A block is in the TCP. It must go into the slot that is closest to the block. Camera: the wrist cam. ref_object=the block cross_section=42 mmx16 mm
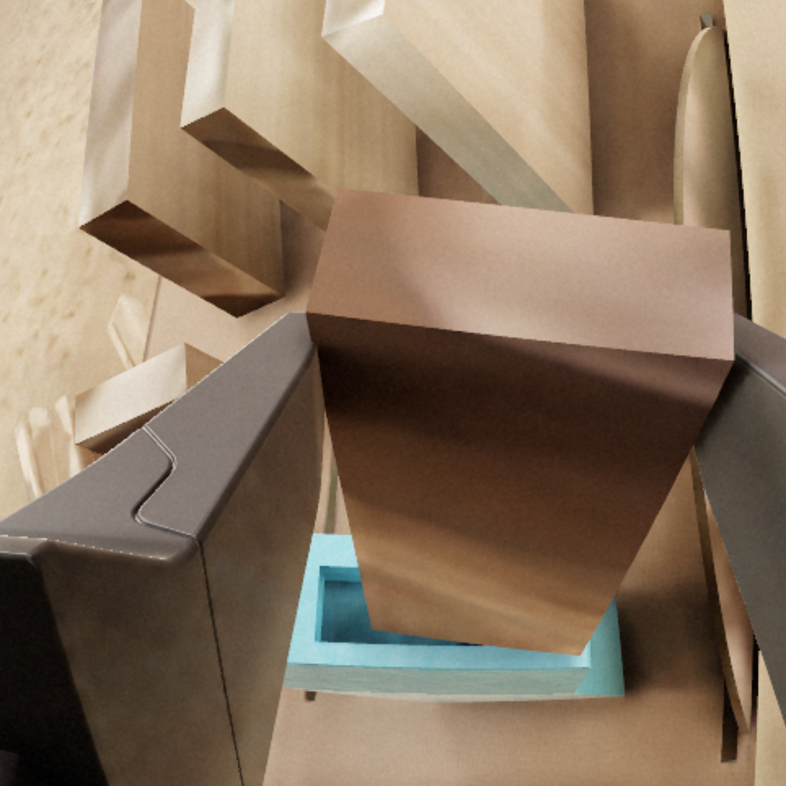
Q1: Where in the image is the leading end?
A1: (481, 607)

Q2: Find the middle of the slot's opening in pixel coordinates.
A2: (420, 606)

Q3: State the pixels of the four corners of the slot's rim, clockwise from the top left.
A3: (319, 565), (523, 569), (524, 646), (314, 641)

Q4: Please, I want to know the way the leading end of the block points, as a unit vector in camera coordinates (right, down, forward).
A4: [0.03, 0.63, 0.77]

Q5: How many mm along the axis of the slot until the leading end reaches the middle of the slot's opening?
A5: 5 mm

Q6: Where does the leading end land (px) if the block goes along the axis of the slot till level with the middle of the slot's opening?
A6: (480, 613)

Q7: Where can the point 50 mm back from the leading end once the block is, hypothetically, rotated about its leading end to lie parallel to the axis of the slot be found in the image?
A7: (495, 522)

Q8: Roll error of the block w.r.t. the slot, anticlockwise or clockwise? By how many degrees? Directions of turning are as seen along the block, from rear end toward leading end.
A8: Clockwise, 7°

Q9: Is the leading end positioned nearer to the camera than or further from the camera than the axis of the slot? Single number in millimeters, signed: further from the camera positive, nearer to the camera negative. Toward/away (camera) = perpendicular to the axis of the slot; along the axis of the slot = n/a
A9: -1

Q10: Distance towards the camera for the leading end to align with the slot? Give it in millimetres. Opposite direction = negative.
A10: -1

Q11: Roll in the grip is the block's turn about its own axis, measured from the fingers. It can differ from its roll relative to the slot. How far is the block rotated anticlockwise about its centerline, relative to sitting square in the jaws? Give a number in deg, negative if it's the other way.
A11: -10

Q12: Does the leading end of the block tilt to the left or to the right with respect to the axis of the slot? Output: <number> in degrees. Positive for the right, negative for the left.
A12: 0

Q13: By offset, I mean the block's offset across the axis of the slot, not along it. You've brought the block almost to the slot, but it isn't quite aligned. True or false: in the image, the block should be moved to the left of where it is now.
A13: True

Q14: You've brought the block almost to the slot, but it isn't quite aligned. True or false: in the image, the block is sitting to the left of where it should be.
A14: False
